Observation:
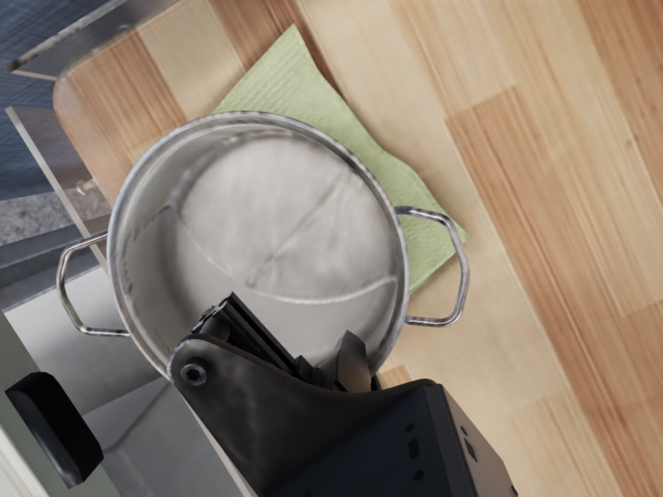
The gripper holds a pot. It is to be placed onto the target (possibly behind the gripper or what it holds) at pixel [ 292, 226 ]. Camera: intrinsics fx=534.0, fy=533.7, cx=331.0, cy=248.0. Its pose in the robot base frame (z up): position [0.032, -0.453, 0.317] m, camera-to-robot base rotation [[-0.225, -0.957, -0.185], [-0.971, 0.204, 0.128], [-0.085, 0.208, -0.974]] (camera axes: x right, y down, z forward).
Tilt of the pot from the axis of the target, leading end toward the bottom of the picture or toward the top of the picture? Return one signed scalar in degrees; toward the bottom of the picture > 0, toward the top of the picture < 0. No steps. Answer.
-1

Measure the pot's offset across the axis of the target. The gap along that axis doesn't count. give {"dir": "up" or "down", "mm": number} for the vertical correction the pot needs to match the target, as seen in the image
{"dir": "up", "mm": 5.4}

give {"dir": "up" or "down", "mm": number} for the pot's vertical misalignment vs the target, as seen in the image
{"dir": "down", "mm": 5.4}

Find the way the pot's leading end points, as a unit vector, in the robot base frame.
[-0.01, -0.12, -0.99]

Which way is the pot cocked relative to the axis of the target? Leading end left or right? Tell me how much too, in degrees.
7° right

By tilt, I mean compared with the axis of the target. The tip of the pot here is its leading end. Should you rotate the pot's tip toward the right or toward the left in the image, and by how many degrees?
Toward the left, 7°

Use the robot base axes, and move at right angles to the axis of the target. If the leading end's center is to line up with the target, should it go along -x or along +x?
+x

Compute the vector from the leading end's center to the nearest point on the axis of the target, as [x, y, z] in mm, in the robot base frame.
[5.0, -2.3, 0.0]

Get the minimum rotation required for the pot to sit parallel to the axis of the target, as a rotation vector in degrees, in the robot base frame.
[7, 0, 0]
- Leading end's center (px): [278, 252]
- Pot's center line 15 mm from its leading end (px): [264, 263]
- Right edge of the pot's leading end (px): [396, 258]
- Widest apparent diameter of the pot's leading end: 236 px
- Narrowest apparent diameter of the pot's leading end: 219 px
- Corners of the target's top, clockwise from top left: [291, 22], [485, 234], [290, 401], [106, 218]
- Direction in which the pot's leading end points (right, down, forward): [0.21, -0.22, 0.95]
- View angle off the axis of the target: 13°

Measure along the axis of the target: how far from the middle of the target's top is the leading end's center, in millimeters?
Can't tell exactly from nearly end-on: probably 15 to 37 mm. A side view would help.
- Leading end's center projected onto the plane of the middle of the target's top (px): [289, 239]
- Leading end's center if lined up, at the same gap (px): [281, 237]
